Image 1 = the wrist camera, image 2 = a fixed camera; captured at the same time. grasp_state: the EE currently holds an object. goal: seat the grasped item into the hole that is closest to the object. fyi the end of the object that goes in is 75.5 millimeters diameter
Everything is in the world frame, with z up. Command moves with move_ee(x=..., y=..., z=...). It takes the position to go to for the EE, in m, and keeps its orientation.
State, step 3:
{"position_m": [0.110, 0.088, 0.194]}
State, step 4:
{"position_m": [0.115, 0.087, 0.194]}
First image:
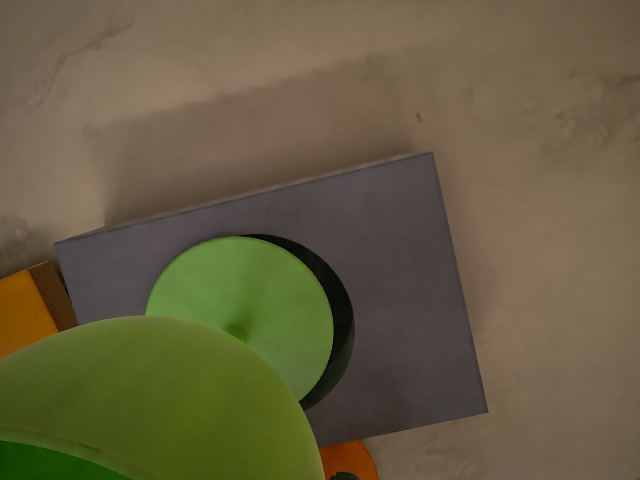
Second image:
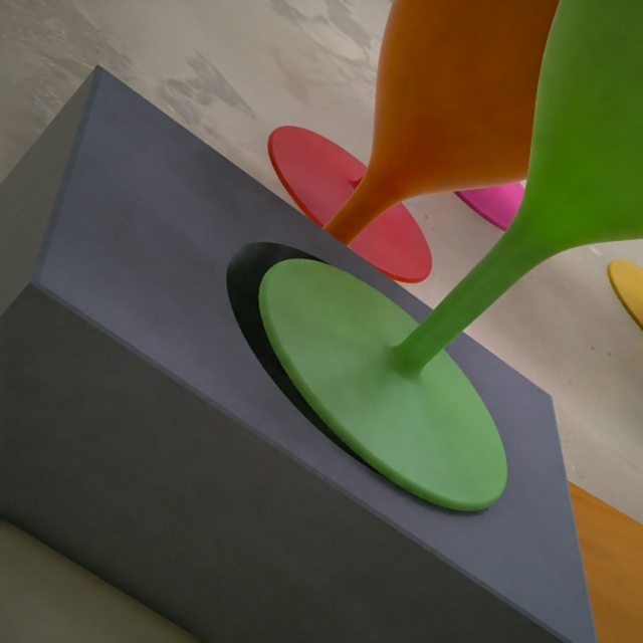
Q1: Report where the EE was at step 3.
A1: [0.110, 0.088, 0.194]

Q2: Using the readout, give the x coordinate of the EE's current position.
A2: 0.115
